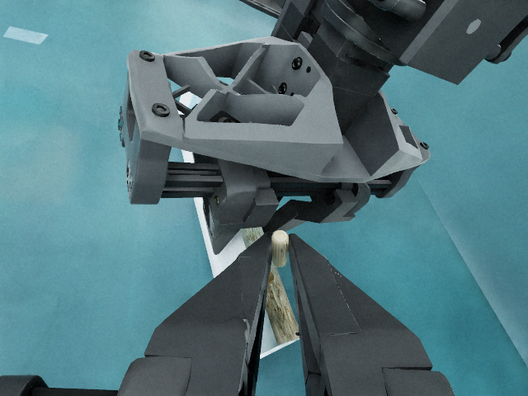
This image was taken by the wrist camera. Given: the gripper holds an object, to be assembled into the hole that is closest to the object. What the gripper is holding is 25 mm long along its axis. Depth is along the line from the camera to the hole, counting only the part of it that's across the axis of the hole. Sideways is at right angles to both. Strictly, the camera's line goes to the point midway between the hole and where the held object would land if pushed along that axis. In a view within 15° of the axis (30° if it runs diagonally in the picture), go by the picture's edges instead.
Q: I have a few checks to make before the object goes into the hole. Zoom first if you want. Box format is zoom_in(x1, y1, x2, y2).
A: zoom_in(230, 190, 350, 310)
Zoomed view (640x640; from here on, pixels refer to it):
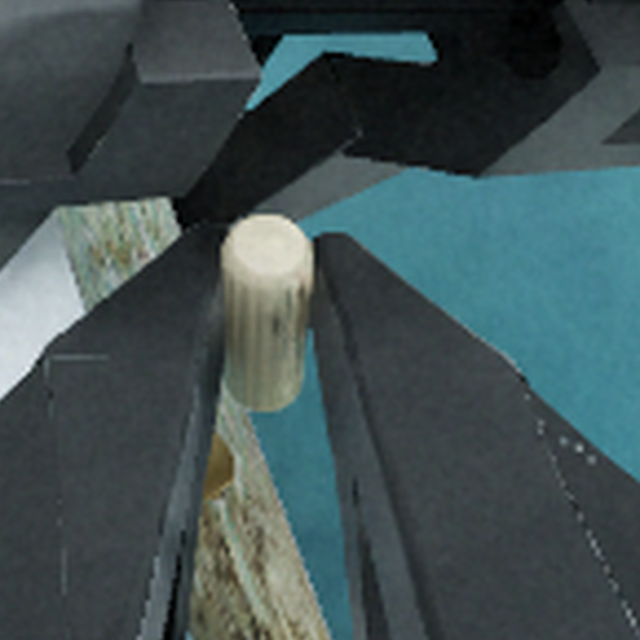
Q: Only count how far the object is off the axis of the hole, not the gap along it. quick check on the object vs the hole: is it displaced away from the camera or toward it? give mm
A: toward the camera, 1.5 mm
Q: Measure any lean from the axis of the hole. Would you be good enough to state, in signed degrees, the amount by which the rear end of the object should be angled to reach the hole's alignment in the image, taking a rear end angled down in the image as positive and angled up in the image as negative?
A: +20°
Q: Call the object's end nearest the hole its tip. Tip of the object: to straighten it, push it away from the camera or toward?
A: Toward
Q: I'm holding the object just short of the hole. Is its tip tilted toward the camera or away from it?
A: Away from the camera.
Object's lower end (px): (261, 385)
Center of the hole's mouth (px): (202, 462)
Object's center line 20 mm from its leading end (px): (266, 271)
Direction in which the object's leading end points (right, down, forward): [0.02, 0.66, 0.75]
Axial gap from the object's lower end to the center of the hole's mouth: 17.6 mm
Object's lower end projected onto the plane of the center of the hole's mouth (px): (182, 458)
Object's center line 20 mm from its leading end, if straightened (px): (367, 287)
